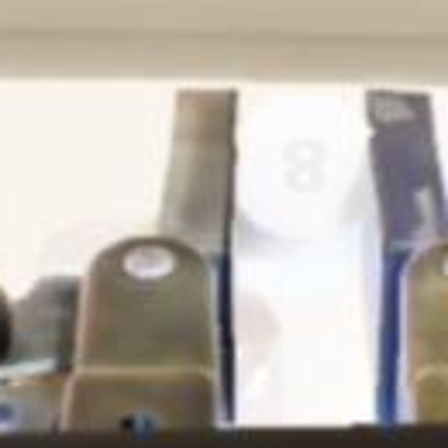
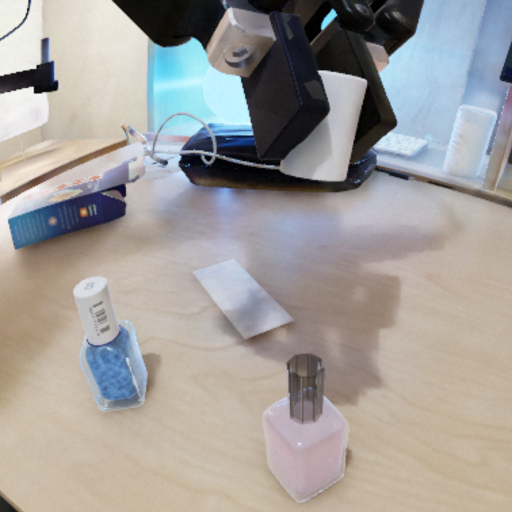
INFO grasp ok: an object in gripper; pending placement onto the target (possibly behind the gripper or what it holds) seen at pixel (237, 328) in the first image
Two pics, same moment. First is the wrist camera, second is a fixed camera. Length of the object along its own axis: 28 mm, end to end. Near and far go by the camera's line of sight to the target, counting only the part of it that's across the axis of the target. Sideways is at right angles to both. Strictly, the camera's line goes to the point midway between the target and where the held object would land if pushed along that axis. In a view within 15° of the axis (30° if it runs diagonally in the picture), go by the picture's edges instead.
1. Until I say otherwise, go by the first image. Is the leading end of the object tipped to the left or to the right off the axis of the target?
right

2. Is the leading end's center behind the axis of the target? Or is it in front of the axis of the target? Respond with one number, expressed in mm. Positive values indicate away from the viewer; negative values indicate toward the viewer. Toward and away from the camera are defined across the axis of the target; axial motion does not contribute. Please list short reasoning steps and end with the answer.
The first image: leading end at [298, 229], target at [237, 328]
The second image: leading end at [312, 174], target at [305, 365]
Let g be the gap along the axis, d the offset away from the first image's camera, and s the offset to the right in the first image
s ≈ 0.5 mm
In the first image it looks 14.4 mm out along the axis: 0.29 g + 0.96 d = 14.4
In the second image it looks 50.8 mm out along the axis: 0.74 g - 0.67 d - 0.07 s = 50.8
Solving: g = 64.6 mm, d = -4.5 mm
So: -4.5

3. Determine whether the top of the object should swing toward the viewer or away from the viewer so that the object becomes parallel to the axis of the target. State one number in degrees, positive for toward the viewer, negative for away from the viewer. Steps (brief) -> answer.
Leading end at [298, 229]
20 mm back along its center line: [302, 184]
If it were straight, that would be at [328, 175]
The difference has a component of 20.5 px toward the viewer
At about 8.23 px/mm, that's 20.5 / 8.23 = 2.5 mm
Its top leans asin(2.5 / 20) = 7° that way, so its leading end points away from the viewer
So: -7

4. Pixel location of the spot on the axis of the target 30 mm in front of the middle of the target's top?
[266, 276]

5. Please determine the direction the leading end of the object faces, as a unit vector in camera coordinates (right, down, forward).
[-0.02, 0.25, 0.97]

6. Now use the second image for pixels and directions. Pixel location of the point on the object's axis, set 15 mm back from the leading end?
[323, 119]

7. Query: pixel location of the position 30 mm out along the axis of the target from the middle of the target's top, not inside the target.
[307, 291]

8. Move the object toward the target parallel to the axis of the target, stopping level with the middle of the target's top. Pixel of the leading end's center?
[302, 357]

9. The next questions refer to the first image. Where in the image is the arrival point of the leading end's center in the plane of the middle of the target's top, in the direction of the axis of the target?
[227, 353]

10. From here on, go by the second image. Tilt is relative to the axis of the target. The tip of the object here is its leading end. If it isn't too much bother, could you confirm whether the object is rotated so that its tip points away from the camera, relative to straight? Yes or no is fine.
No

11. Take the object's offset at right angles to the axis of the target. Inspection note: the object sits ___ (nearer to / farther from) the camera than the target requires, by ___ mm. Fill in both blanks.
Farther from, 4.3 mm
